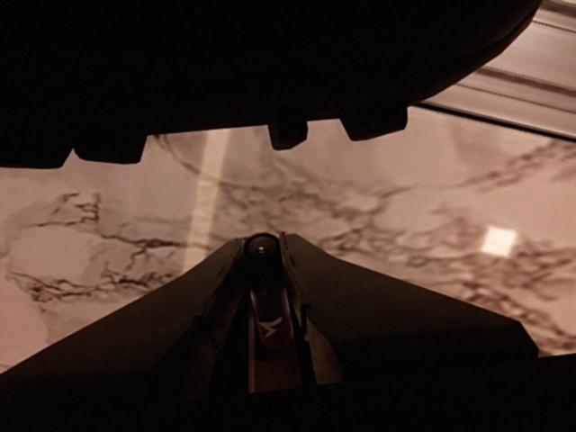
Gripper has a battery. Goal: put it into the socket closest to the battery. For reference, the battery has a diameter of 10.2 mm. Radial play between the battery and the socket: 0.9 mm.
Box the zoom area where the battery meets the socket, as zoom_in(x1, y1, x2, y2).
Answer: zoom_in(230, 280, 350, 400)
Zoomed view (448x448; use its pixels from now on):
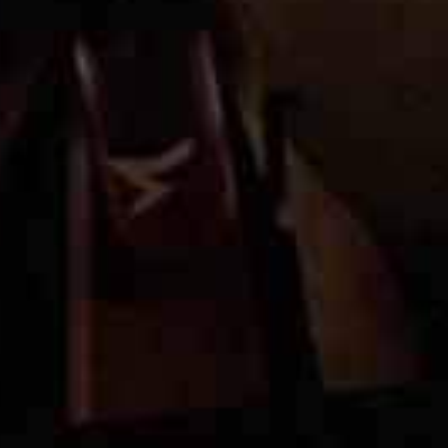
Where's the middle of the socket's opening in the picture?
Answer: (136, 240)
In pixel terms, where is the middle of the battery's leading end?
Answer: (174, 213)
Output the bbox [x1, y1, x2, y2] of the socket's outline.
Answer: [66, 178, 207, 305]
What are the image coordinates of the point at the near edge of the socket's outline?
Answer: (149, 303)
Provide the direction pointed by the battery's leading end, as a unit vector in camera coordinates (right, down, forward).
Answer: [0.07, 0.71, 0.70]
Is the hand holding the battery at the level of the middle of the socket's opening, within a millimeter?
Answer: Yes
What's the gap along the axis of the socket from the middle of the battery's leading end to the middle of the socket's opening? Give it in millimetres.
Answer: 0.1 mm
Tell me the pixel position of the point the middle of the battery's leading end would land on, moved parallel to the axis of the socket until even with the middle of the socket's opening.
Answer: (174, 213)
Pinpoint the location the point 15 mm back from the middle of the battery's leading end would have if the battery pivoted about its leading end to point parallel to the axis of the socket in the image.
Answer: (153, 111)
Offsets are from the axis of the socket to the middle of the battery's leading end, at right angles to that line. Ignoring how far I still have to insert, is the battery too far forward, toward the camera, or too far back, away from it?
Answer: It's too far back.
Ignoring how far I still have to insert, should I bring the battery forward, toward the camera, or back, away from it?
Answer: I should bring it forward.
